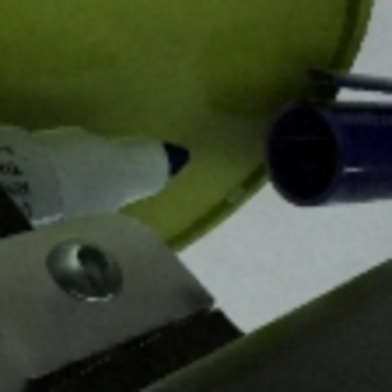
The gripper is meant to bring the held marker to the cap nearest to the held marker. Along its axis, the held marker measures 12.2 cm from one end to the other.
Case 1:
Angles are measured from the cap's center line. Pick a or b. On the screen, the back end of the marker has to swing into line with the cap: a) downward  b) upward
b

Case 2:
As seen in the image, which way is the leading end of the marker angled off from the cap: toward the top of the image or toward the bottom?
top

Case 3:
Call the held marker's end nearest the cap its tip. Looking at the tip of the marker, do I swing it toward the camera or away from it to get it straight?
Toward

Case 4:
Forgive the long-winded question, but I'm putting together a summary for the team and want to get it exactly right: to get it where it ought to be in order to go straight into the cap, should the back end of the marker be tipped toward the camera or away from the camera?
Away
